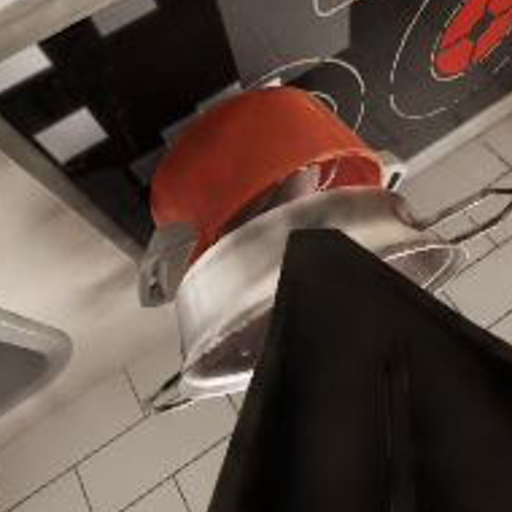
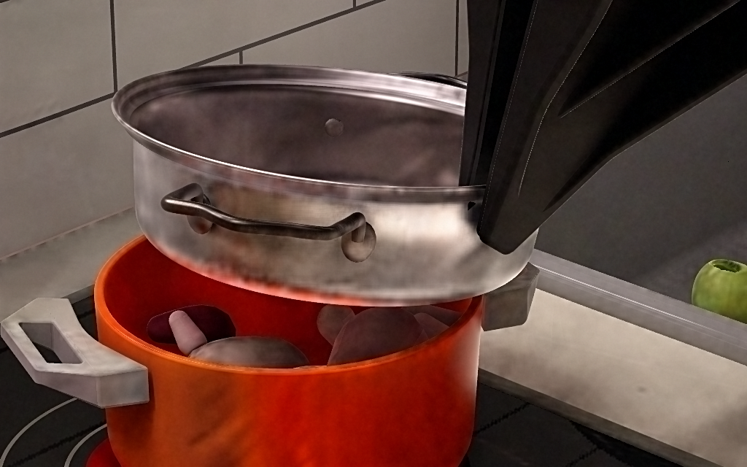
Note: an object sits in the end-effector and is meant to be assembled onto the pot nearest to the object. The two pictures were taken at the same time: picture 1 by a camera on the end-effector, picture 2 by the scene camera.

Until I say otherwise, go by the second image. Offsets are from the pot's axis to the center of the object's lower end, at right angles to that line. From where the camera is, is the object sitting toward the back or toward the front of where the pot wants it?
front
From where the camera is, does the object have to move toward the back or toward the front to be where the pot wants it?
back
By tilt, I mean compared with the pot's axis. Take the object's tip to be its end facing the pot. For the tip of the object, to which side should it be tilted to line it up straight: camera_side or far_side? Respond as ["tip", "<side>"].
["tip", "far_side"]
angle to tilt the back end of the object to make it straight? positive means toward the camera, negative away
+7°
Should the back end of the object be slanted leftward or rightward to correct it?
It should be slanted leftward.
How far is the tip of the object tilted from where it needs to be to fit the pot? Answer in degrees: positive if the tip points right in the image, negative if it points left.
-6°
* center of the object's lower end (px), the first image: (291, 254)
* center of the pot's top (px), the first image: (294, 237)
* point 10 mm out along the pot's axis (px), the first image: (309, 258)
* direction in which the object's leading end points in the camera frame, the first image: [-0.40, -0.81, 0.43]
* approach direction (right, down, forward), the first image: [-0.54, -0.73, 0.42]
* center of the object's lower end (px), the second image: (330, 250)
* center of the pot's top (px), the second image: (289, 281)
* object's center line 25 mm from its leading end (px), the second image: (343, 136)
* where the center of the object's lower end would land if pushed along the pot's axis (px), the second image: (330, 283)
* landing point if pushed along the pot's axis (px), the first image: (279, 237)
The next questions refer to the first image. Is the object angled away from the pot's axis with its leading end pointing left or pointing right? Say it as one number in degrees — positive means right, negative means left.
+10
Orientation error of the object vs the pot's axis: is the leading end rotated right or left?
right
